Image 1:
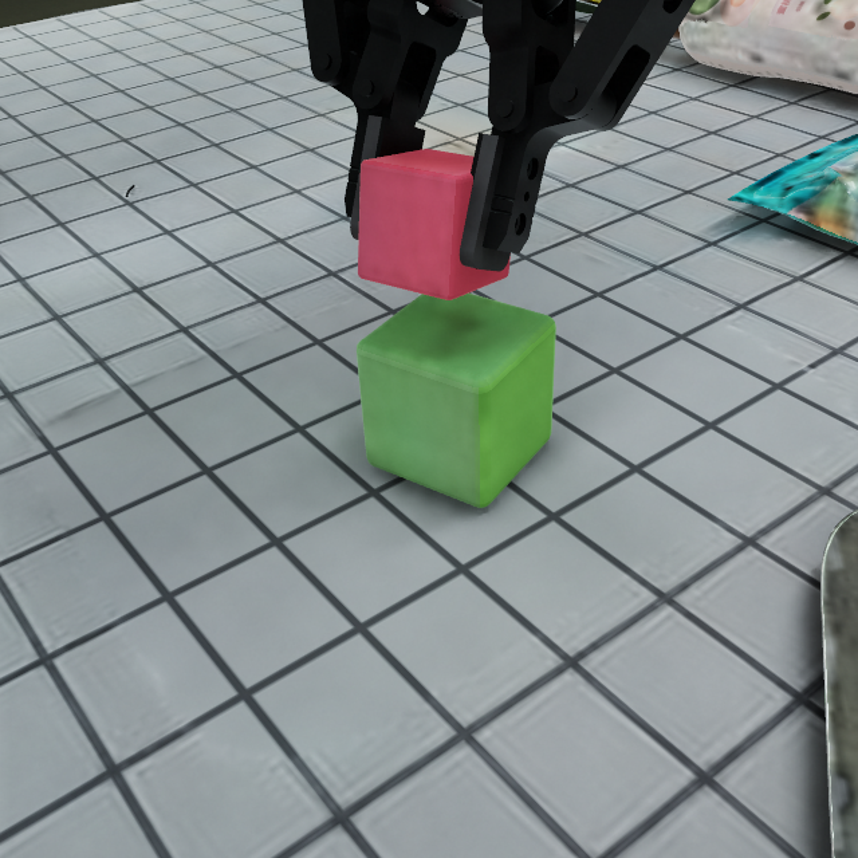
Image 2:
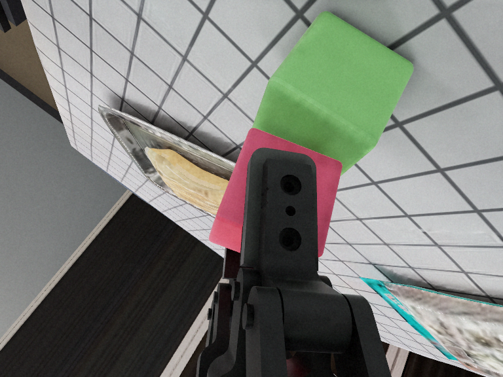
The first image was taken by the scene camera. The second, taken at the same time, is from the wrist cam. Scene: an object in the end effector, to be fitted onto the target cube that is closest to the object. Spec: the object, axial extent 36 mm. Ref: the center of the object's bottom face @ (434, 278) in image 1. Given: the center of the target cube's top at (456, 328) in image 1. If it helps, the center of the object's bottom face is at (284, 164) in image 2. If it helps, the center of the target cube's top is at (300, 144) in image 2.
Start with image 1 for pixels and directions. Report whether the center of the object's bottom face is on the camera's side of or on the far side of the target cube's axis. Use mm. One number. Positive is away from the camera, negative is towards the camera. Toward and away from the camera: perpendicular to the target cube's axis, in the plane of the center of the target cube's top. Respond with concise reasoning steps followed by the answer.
Image 1: leading end at (434, 278), target cube at (456, 328)
Image 2: leading end at (284, 164), target cube at (300, 144)
Let g be the gap along the axis, d the offset away from image 1's camera, and s the offset to the right in image 1
s ≈ -6.8 mm
In image 1 it looks 15.8 mm out along the axis: 0.86 g + 0.51 d + 0.01 s = 15.8
In image 2 it looks -1.2 mm across the axis (right is positive): 0.85 d + 0.53 s = -1.2
Solving: g = 16.8 mm, d = 2.8 mm
So: 2.8
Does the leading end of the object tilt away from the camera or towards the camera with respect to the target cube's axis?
Towards
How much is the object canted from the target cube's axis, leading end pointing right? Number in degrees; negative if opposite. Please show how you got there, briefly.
Leading end at (434, 278)
30 mm back along its center line: (439, 182)
If it were straight, that would be at (430, 188)
The difference has a component of 9.4 px right
At about 3.32 px/mm, that's 9.4 / 3.32 = 2.8 mm
Its tail end leans asin(2.8 / 30) = 5° that way, so its leading end points left
So: -5
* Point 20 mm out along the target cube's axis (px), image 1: (455, 272)
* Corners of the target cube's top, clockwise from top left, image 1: (355, 341), (435, 280), (556, 315), (482, 383)
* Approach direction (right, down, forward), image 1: [0.04, 0.80, 0.60]
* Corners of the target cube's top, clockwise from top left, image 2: (268, 82), (373, 148), (323, 190), (247, 141)
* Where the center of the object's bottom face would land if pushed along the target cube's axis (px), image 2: (302, 135)
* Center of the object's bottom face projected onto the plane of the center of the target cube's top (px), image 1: (435, 324)
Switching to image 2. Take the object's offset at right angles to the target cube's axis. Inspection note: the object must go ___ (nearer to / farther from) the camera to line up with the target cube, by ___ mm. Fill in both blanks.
Farther from, 7.2 mm
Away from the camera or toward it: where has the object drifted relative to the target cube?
Toward it
